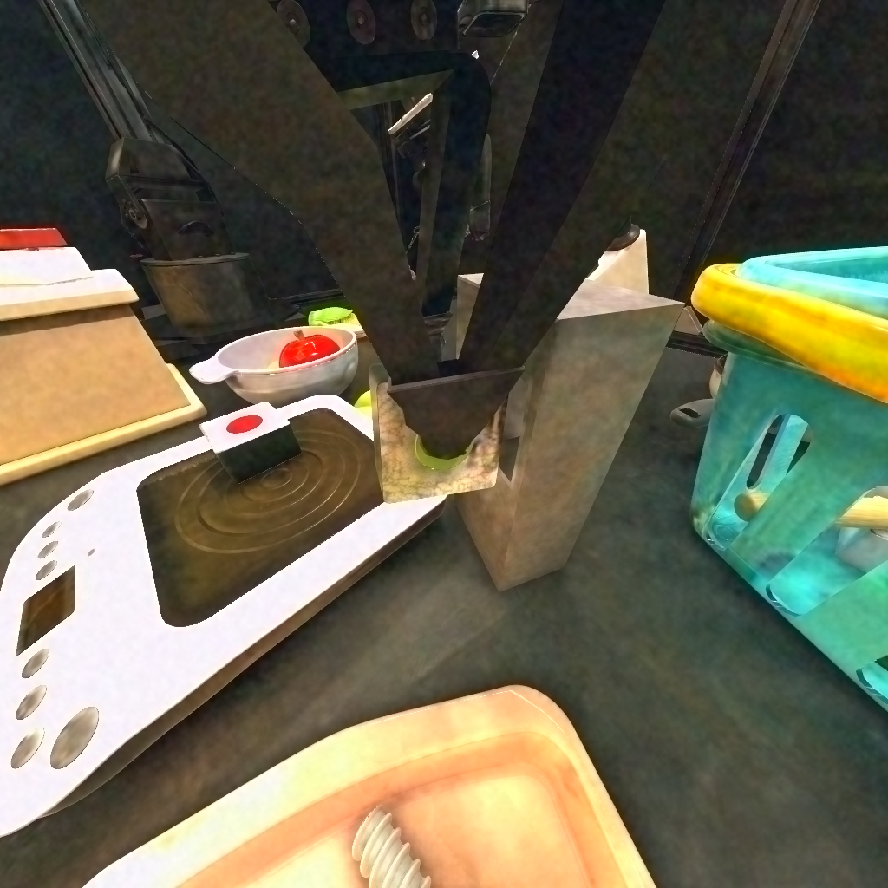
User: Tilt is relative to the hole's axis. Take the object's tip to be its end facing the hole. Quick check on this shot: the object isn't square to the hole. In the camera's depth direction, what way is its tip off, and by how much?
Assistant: Away from the camera, 2.3°
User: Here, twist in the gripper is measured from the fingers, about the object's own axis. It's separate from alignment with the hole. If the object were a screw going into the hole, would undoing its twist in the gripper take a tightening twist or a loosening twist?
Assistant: It would take a tightening twist of 12.2 degrees.
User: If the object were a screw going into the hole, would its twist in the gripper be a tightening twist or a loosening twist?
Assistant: It would be a loosening twist of 12.2 degrees.
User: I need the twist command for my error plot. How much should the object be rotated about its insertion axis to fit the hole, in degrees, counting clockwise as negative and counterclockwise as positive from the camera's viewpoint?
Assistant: -10.1°
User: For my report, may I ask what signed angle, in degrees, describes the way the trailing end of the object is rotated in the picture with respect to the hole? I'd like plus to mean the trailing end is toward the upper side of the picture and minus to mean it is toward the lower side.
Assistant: +6.7°
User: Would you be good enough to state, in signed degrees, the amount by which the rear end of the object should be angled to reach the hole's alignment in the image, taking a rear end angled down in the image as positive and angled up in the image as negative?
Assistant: +6.7°
